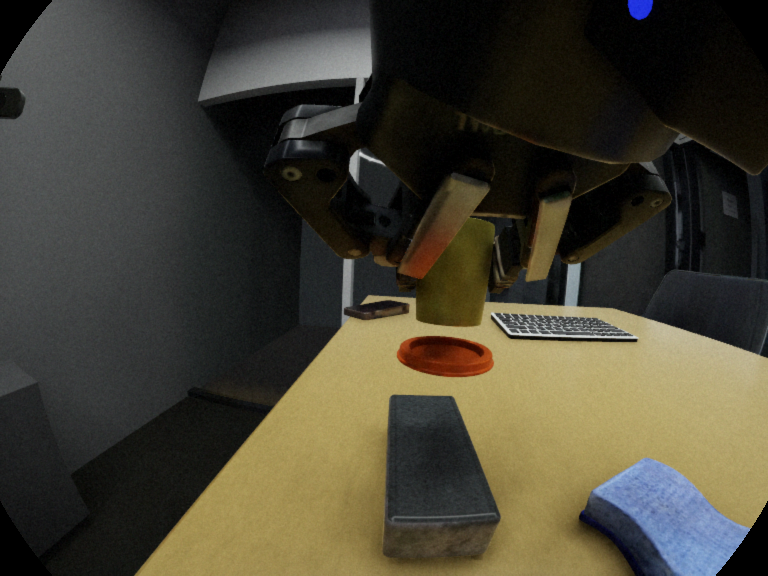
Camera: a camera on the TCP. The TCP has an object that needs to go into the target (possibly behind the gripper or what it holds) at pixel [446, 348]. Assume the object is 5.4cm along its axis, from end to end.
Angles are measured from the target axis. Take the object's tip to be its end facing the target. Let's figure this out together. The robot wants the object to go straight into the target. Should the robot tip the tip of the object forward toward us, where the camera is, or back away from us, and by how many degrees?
Back away from us, 5 degrees.
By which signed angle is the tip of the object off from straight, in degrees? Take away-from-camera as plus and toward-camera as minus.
-5°
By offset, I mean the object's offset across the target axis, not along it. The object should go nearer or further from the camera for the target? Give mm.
Nearer, 10.0 mm.
